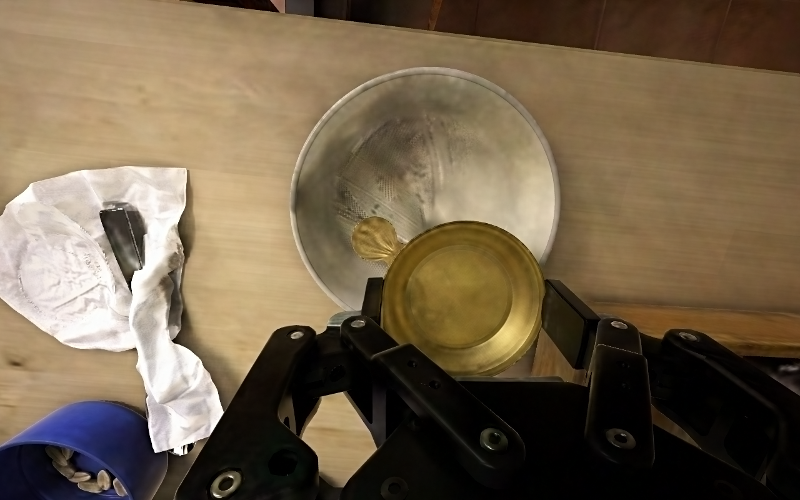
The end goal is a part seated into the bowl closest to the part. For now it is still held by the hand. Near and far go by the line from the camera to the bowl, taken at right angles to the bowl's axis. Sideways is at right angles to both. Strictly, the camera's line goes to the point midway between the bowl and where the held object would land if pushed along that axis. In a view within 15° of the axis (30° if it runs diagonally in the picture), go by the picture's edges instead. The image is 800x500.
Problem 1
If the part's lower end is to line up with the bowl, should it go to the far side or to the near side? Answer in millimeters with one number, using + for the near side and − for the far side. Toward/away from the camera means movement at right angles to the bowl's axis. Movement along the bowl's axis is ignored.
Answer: 36.5
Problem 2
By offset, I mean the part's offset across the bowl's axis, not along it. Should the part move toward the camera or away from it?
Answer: toward
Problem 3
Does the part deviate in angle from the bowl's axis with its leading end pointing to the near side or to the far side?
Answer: Far side
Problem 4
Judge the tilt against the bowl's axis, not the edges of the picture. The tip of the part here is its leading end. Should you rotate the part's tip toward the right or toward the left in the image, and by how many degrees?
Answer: Toward the right, 3°
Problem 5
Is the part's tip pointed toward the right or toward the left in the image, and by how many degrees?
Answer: Toward the left, 3°
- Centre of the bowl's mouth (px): (426, 216)
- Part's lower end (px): (458, 297)
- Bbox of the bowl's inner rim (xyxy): [295, 73, 555, 330]
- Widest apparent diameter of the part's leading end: 119 px
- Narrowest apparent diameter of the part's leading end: 113 px
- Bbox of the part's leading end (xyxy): [399, 239, 517, 353]
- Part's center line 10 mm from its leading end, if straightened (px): (462, 306)
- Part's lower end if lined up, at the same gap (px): (432, 228)
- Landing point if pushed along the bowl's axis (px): (449, 276)
